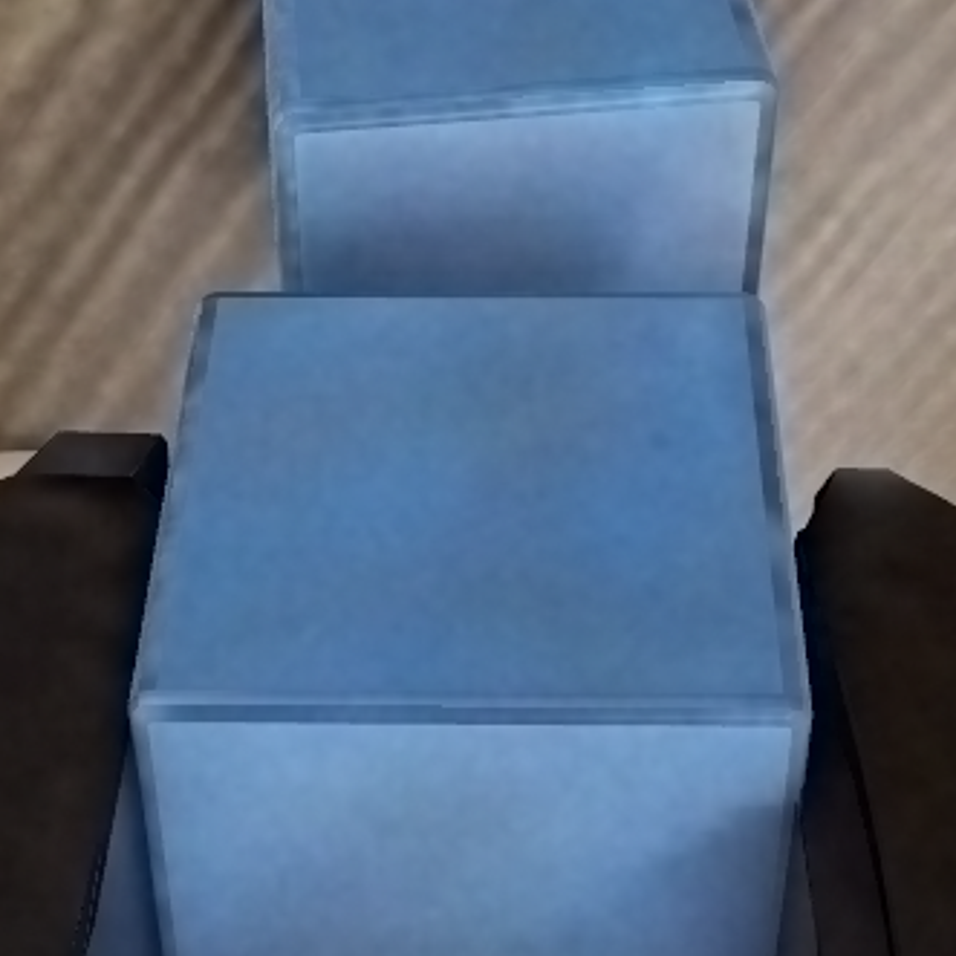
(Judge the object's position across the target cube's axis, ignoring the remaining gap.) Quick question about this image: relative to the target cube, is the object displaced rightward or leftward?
It's displaced leftward.

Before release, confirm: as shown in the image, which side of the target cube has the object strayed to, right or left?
Left

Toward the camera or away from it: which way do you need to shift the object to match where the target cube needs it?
Toward

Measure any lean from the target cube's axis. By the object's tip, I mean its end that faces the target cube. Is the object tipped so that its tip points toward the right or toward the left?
Its tip points toward the right.

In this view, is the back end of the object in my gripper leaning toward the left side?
Yes

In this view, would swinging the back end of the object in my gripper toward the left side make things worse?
Yes
